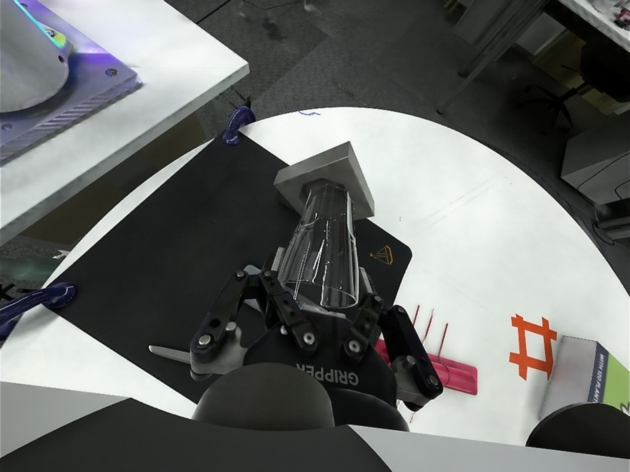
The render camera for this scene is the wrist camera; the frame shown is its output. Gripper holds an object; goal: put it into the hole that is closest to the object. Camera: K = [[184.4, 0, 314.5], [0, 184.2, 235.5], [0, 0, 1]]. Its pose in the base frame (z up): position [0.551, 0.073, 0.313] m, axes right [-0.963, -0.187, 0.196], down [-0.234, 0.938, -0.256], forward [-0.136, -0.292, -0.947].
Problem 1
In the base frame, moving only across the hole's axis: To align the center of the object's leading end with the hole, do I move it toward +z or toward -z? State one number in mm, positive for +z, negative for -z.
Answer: 1.2

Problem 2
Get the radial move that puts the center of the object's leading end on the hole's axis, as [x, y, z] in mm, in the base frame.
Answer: [8.1, -0.6, 1.2]

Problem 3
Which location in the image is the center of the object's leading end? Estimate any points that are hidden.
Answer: (329, 201)

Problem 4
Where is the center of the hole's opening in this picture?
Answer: (324, 198)

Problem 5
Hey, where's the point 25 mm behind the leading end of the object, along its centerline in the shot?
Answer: (327, 217)

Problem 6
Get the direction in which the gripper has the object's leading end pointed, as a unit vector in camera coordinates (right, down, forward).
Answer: [0.17, -0.83, 0.53]

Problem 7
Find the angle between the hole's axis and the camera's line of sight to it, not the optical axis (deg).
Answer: 47 degrees

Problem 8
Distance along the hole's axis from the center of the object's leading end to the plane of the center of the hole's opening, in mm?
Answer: 0.6 mm

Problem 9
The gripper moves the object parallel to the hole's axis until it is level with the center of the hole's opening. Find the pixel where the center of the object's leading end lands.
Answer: (330, 201)

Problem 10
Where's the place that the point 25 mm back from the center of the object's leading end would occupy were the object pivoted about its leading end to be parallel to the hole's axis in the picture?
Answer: (327, 217)
